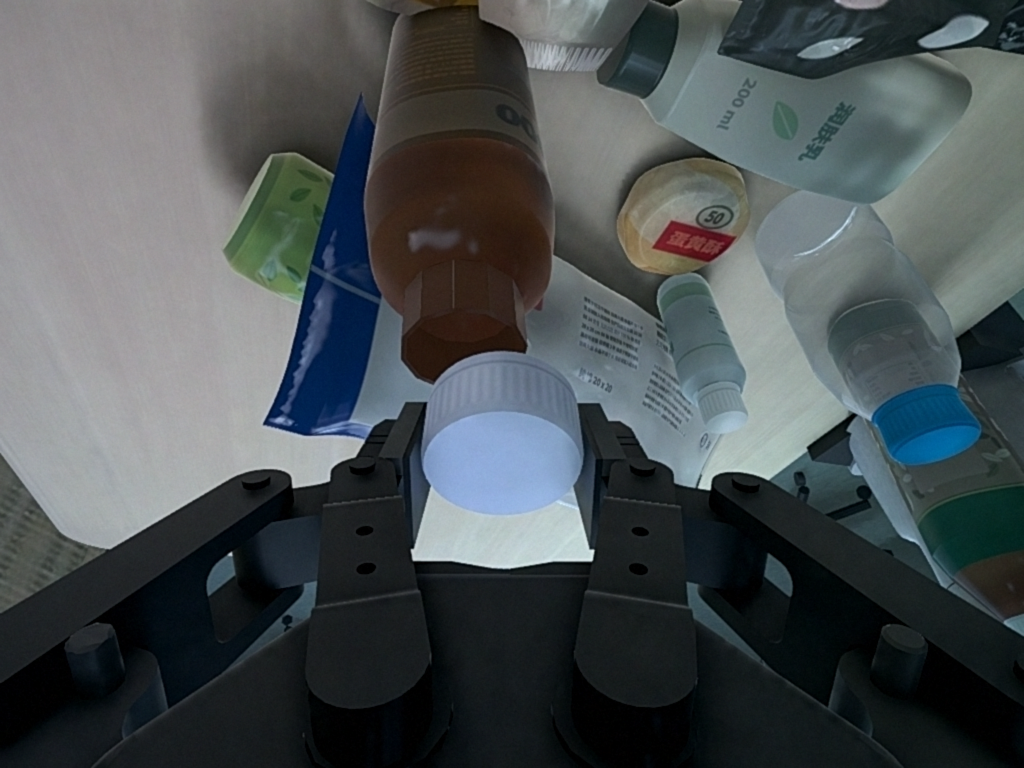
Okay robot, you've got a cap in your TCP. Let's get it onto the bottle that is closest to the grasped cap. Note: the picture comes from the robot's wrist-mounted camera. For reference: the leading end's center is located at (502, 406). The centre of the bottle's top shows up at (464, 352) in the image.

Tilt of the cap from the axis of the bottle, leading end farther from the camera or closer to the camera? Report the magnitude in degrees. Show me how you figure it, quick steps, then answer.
If it were straight, the cap would be seen about 55° from end-on
It's seen about 43° from end-on
Its rear end leans 55 - 43 = 12° closer to the camera, so its leading end points farther from the camera
So: 12 deg farther
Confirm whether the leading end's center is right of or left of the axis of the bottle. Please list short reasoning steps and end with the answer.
Leading end at (502, 406), bottle at (464, 352)
Gap along the axis ≈ 11.3 mm
Pushed straight on, it lands at (500, 373)
Its miss has a component of 35.4 px right
Scale that way ≈ 3.76 px/mm
Offset = 35.4 / 3.76 = 9.4 mm
So: Right
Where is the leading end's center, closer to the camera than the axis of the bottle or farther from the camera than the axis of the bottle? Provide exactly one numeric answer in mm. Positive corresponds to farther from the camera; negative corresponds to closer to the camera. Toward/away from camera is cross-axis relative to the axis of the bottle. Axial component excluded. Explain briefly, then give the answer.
Leading end at (502, 406), bottle at (464, 352)
Gap along the axis ≈ 11.3 mm
Pushed straight on, it lands at (500, 373)
Its miss has a component of 21.8 px farther from the camera
Scale that way ≈ 2.39 px/mm
Offset = 21.8 / 2.39 = 9.1 mm
So: 9.1
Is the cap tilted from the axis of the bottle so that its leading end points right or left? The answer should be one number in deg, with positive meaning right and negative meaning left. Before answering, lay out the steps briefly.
Leading end at (502, 406)
20 mm back along its center line: (502, 465)
If it were straight, that would be at (506, 474)
The difference has a component of 4.4 px left
At about 4.2 px/mm, that's 4.4 / 4.2 = 1.0 mm
Its rear end leans asin(1.0 / 20) = 3° that way, so its leading end points right
So: 3
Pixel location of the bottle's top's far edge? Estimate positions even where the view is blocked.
(467, 390)
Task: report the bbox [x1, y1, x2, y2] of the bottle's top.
[400, 308, 526, 390]
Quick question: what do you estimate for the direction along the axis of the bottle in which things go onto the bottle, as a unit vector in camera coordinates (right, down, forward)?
[-0.06, -0.79, 0.61]
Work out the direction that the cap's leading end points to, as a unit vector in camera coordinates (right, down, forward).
[-0.01, -0.66, 0.75]
